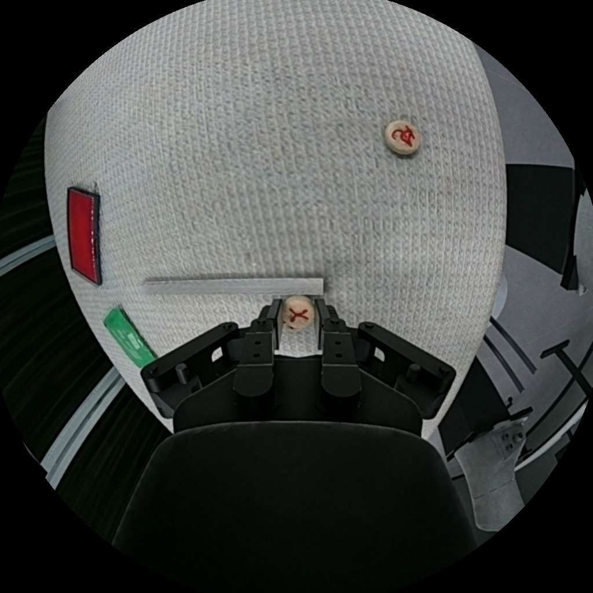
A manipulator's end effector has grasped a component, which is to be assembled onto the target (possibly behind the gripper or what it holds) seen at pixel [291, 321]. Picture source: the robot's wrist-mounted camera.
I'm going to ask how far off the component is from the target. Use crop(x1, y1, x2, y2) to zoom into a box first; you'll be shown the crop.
crop(250, 240, 360, 350)
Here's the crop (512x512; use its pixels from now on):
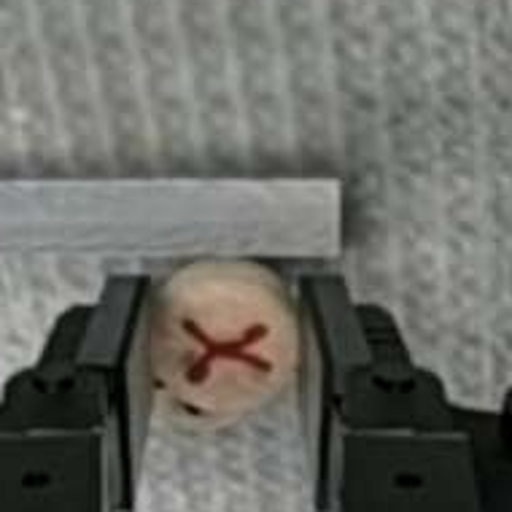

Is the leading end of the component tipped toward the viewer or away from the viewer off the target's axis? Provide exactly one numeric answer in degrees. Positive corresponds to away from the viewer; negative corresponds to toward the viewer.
+6.1

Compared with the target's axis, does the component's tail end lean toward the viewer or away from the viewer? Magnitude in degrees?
toward, 6.1°

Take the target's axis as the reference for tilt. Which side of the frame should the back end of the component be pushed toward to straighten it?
Left

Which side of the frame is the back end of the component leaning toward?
Right

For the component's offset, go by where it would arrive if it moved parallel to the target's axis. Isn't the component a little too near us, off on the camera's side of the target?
Yes

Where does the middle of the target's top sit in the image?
[194, 380]

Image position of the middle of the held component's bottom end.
[225, 319]

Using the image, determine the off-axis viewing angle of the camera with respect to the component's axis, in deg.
26.2°

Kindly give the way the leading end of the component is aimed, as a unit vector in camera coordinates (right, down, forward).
[0.01, -0.39, 0.92]

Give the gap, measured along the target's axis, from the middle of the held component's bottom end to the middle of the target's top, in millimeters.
4.7 mm

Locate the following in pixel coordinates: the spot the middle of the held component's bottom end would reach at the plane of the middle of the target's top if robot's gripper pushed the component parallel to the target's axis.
[228, 305]

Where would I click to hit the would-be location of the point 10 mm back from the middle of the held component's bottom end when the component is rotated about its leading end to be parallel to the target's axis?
[218, 352]
